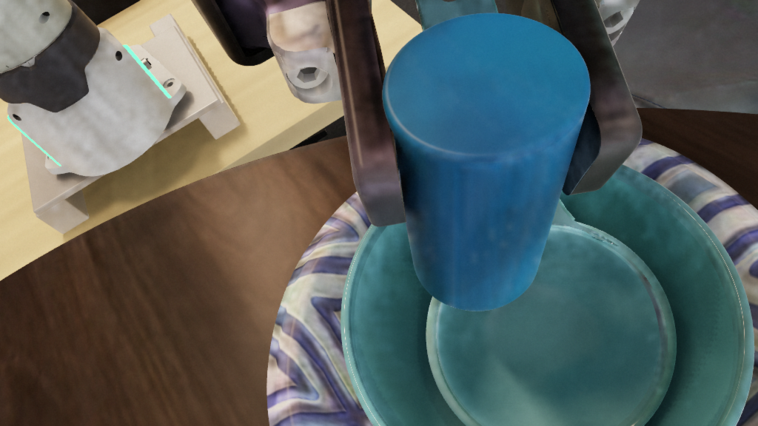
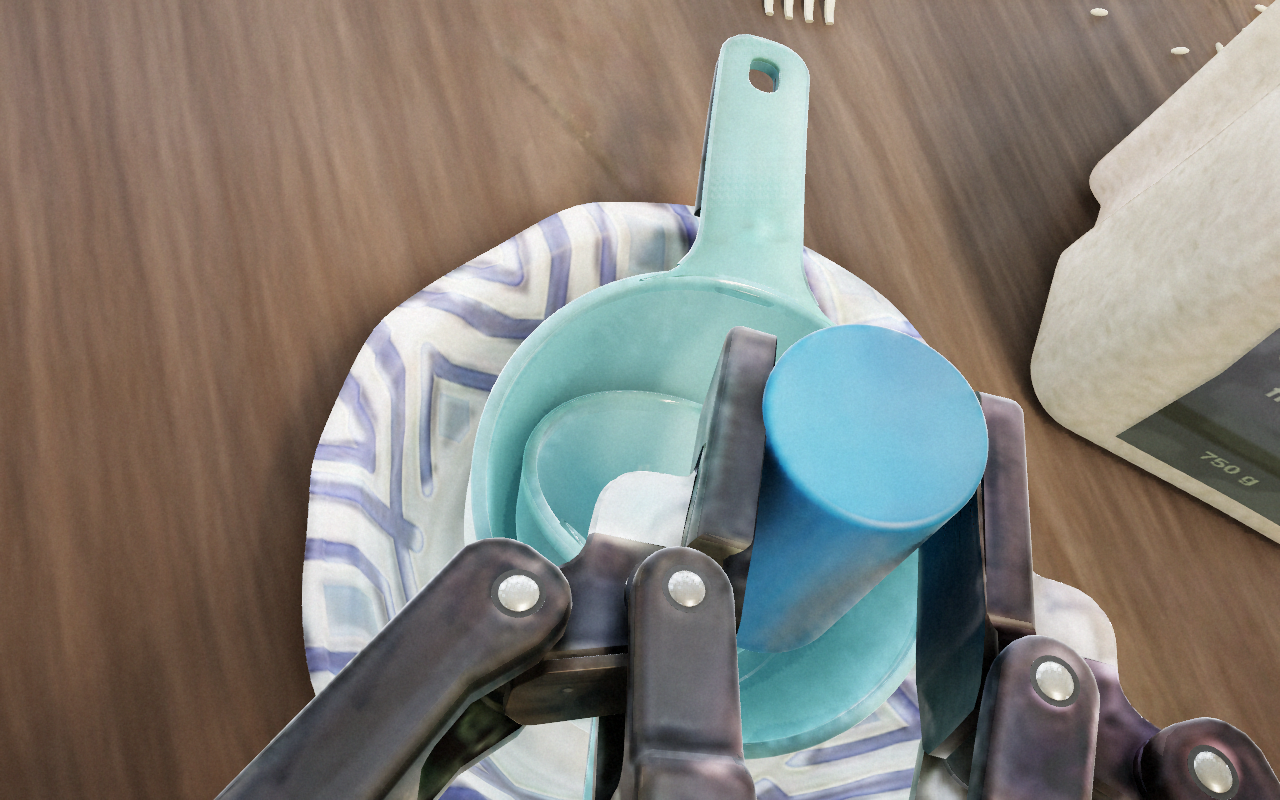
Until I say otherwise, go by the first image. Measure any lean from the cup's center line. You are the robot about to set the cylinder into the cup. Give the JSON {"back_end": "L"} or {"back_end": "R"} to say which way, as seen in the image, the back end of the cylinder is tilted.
{"back_end": "R"}
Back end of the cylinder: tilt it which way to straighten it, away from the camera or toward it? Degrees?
Away from the camera, 3°
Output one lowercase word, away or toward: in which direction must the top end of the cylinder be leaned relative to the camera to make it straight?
away
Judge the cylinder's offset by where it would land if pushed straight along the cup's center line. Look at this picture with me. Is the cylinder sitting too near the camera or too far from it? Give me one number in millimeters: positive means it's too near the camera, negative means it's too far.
-12 mm
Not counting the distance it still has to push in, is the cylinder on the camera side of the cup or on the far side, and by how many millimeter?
On the far side, 12 mm.
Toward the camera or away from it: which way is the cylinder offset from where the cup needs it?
Away
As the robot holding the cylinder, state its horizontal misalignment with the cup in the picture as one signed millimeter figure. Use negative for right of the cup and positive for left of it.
+10 mm
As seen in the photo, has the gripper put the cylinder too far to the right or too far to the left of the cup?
It has put it too far to the left.
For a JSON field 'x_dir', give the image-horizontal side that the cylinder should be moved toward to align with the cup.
right
